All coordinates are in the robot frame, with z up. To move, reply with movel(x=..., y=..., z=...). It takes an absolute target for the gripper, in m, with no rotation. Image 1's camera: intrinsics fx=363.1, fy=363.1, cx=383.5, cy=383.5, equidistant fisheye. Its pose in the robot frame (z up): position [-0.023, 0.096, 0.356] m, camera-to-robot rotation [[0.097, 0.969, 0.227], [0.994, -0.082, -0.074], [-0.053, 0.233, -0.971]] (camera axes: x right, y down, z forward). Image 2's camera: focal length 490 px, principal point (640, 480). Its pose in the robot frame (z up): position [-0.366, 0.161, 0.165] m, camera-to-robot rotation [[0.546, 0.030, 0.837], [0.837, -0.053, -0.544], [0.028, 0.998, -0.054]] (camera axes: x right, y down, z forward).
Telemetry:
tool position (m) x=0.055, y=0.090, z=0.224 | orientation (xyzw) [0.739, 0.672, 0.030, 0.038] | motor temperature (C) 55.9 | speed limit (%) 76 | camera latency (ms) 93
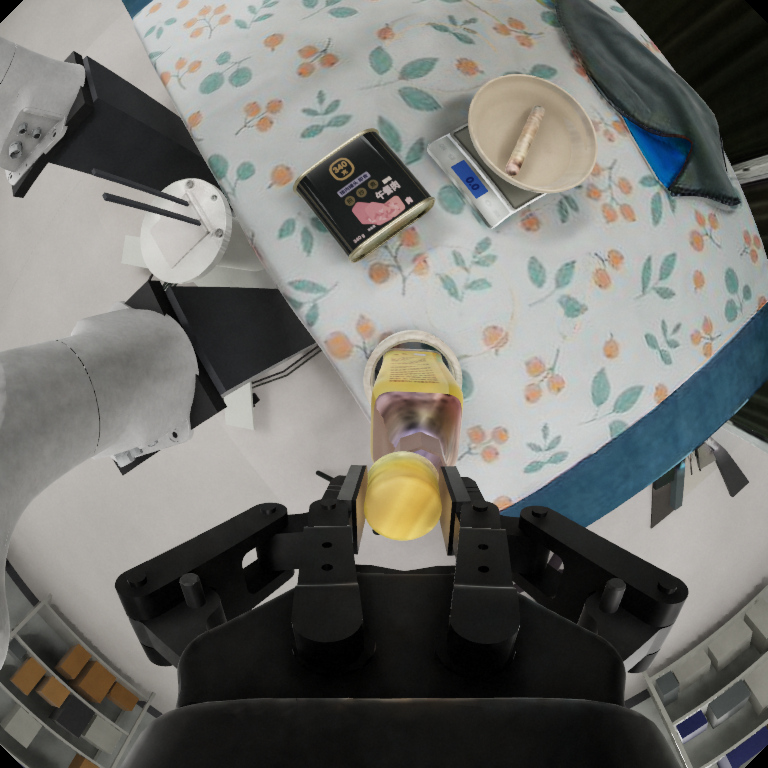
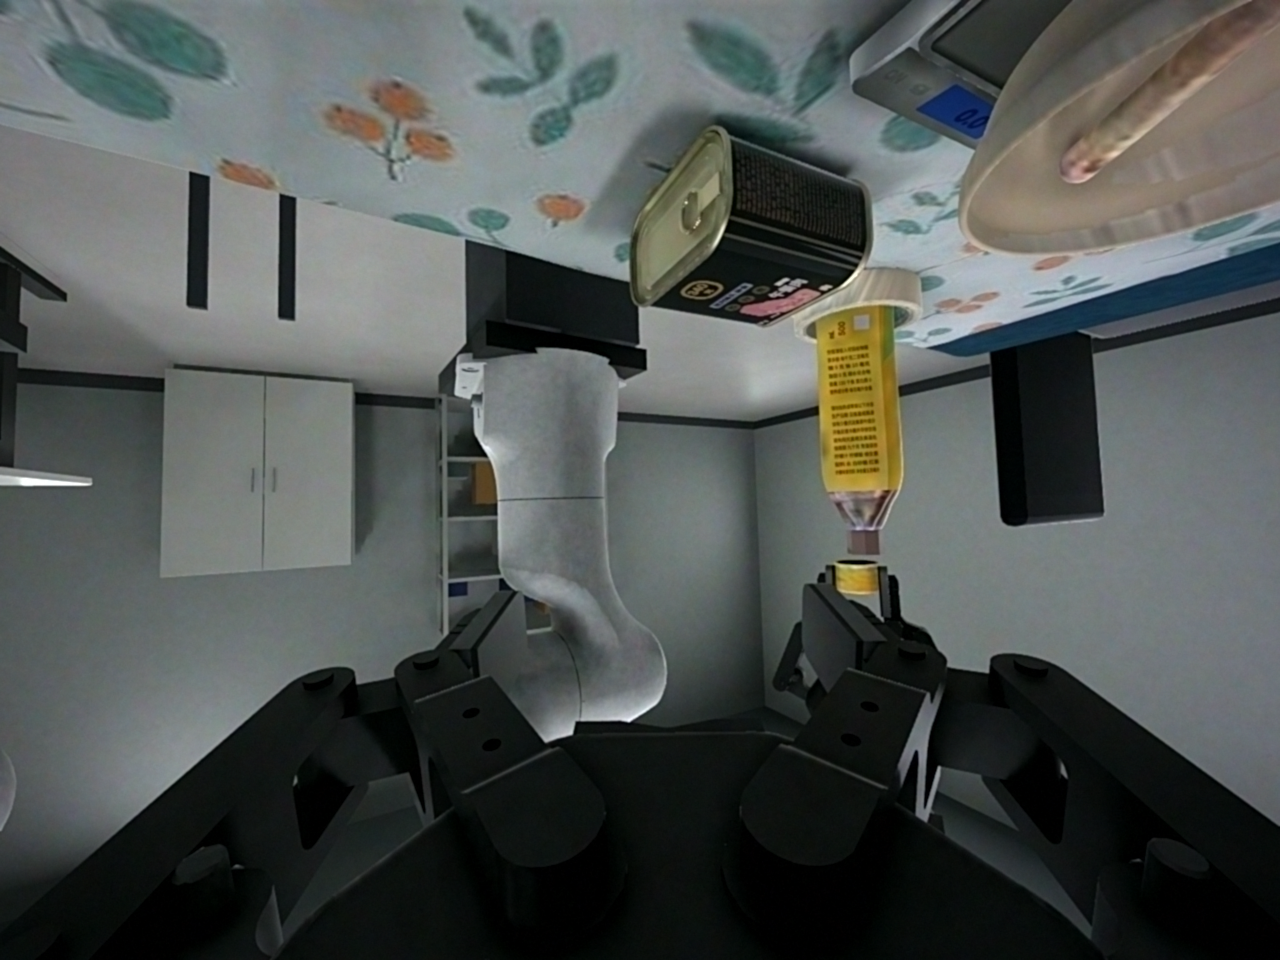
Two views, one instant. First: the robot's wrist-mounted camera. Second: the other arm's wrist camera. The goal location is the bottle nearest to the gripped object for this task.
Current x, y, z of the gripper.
x=0.055, y=0.090, z=0.224

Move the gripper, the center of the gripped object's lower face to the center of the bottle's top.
movel(x=0.054, y=0.098, z=0.217)

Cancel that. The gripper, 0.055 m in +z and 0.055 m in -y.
movel(x=0.055, y=0.035, z=0.279)

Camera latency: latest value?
93 ms
